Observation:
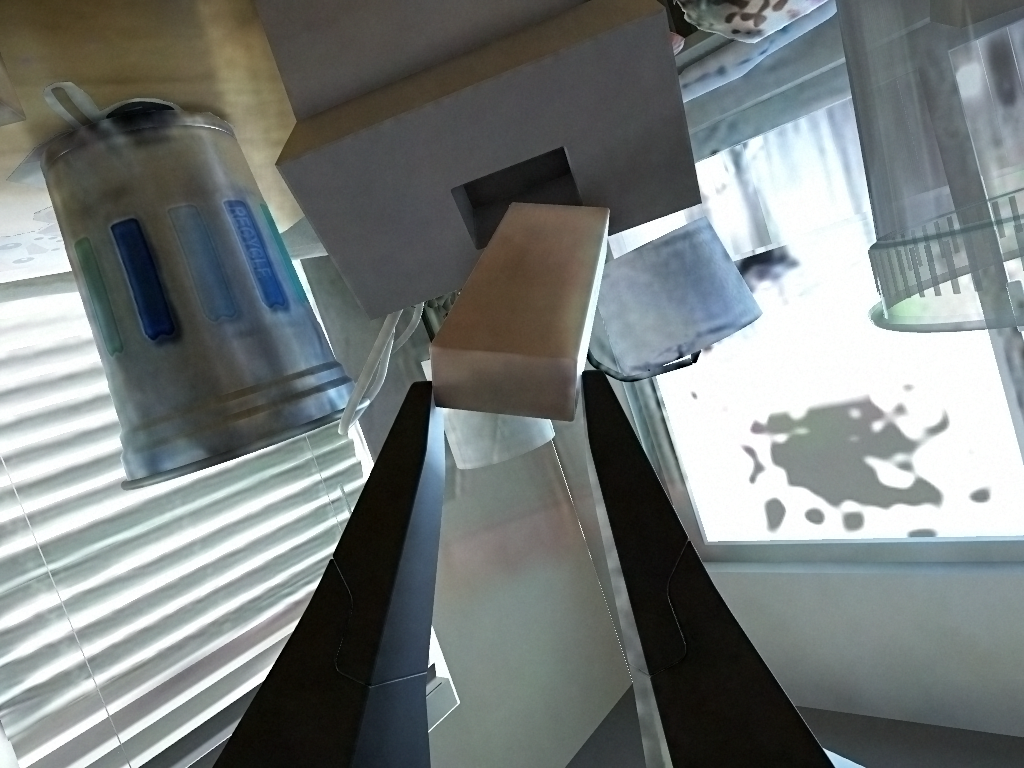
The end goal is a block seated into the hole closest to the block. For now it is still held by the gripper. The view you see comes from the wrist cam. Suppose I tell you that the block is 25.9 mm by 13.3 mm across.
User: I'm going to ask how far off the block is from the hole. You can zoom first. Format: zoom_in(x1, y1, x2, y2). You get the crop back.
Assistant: zoom_in(370, 10, 760, 400)
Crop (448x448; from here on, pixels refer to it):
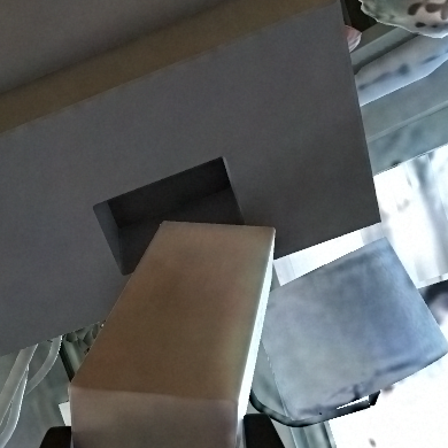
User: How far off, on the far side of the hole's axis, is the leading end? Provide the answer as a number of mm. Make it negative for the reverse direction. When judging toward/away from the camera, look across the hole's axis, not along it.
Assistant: 9
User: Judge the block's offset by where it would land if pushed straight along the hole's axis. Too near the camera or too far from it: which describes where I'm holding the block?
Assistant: Too far from it.
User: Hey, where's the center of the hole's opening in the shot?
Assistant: (171, 218)
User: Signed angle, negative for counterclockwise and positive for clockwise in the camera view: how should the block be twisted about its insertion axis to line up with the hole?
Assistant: -19.0°
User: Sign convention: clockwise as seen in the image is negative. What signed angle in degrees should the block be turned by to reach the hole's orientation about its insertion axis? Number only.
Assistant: 19.0
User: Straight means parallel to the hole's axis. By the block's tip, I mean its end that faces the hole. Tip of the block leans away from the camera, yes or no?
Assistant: Yes
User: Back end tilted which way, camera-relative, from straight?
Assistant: Toward the camera.
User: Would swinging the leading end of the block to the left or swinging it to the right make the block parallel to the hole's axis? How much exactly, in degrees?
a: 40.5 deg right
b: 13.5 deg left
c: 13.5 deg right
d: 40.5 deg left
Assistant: b
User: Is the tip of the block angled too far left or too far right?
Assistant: Too far right
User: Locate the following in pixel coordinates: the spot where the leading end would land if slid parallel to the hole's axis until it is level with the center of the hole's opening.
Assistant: (214, 242)
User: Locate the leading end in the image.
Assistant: (217, 251)
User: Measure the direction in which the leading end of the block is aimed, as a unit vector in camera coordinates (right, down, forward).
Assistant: [0.19, -0.55, 0.82]
